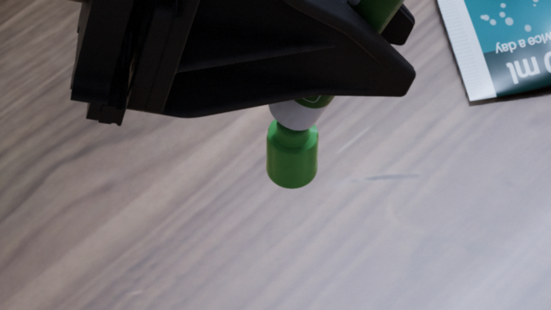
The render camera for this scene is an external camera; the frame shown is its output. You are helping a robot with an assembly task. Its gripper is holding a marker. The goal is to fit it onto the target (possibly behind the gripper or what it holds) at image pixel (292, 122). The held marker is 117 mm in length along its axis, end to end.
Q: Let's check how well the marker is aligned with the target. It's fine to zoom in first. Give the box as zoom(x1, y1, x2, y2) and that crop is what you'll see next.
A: zoom(250, 70, 350, 170)
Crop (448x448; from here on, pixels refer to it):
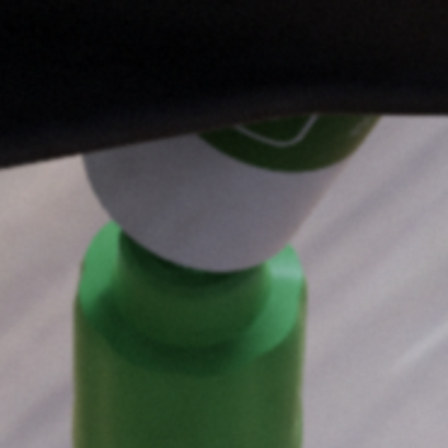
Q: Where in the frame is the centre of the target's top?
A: (192, 233)
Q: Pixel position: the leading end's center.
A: (191, 173)
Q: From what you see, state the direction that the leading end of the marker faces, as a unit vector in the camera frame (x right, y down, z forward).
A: [-0.35, 0.50, 0.79]
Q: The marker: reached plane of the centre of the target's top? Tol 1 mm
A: no
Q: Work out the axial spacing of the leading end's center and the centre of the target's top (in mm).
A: 7.7 mm
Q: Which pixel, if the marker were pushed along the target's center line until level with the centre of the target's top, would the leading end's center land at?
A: (190, 233)
